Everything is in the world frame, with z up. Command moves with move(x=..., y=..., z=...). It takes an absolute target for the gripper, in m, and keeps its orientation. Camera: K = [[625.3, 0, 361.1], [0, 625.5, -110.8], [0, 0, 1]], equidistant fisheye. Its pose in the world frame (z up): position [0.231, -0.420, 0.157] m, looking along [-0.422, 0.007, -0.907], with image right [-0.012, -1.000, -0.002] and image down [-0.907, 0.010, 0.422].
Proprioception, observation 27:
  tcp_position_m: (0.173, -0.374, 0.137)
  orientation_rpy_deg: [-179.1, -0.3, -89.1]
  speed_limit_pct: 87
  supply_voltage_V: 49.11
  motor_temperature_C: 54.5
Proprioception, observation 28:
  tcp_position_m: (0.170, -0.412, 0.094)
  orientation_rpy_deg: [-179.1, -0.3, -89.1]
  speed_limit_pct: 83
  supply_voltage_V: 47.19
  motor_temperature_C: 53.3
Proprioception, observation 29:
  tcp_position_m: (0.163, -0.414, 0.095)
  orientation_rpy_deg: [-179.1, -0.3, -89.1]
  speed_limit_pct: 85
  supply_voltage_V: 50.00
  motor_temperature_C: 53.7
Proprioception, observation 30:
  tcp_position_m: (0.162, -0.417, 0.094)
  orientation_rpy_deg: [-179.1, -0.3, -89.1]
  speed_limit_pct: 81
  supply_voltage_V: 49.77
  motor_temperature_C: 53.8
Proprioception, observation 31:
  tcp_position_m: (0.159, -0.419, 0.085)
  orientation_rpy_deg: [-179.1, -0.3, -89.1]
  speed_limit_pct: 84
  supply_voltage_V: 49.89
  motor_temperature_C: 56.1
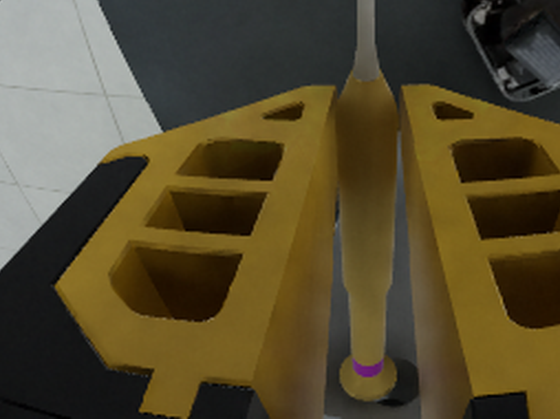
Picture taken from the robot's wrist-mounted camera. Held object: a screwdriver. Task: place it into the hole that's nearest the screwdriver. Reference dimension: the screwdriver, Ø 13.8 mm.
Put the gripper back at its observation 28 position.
move(x=0.170, y=-0.412, z=0.094)
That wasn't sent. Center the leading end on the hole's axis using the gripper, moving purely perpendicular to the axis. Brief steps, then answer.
Now at (0.159, -0.419, 0.085)
Move by (0.000, -0.006, 0.000)
x: 0.159 + 0.000 = 0.159
y: -0.419 - 0.006 = -0.425
z: 0.085 + 0.000 = 0.085
Final answer: move(x=0.159, y=-0.425, z=0.085)
